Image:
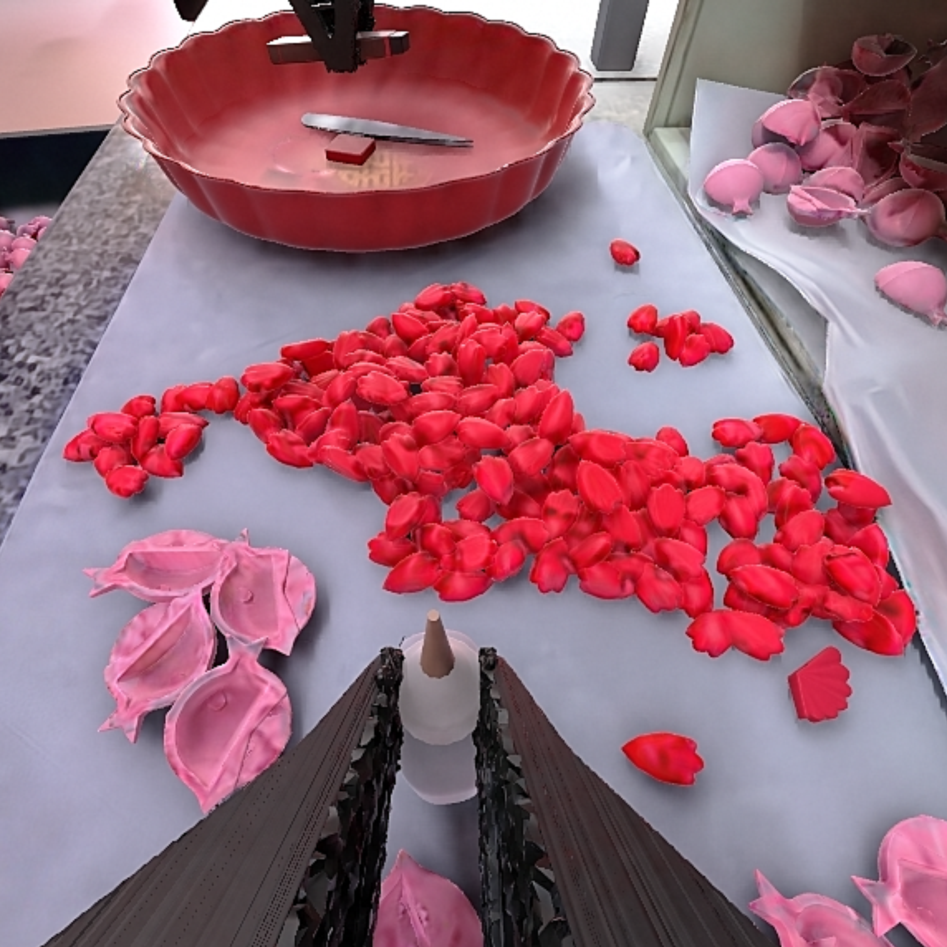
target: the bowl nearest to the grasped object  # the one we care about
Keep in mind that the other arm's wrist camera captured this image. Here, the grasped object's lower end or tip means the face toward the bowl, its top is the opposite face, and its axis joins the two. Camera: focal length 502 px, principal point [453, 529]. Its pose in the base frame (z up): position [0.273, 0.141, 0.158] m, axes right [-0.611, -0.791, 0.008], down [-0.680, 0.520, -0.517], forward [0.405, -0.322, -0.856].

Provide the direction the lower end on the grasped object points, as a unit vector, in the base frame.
[-0.15, 0.01, -0.99]

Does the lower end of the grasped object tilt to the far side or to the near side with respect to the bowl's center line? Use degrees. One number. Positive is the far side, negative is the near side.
-8

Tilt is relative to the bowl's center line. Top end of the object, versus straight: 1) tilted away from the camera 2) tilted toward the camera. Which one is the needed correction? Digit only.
2

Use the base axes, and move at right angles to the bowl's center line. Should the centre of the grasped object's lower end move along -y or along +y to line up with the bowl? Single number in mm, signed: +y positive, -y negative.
-5.4

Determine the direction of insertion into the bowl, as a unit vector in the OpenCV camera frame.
[-0.01, 0.52, 0.86]

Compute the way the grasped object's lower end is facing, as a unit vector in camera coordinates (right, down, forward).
[0.08, 0.61, 0.78]

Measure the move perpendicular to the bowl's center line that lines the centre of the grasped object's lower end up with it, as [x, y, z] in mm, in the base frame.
[-11.9, -5.4, 0.0]

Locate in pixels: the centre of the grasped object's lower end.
[341, 58]

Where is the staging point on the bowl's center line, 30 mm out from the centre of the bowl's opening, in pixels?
[354, 0]

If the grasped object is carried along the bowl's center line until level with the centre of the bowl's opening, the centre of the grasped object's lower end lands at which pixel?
[343, 73]

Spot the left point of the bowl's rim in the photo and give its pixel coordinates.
[129, 89]

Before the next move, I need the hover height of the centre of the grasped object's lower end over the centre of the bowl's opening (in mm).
6.5 mm

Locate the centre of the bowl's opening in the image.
[362, 78]

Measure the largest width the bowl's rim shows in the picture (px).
459 px

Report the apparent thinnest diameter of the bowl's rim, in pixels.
183 px

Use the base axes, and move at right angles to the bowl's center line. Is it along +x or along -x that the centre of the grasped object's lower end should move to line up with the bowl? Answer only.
-x

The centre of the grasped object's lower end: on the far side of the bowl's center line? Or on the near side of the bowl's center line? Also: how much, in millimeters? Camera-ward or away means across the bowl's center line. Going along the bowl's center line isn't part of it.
Unclear from this view: somewhere between 2.0 mm to the far side and 13.0 mm to the far side. I'd look again from closer, or from another side.

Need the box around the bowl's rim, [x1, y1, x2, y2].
[128, 7, 587, 189]

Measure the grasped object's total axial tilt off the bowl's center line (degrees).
9°
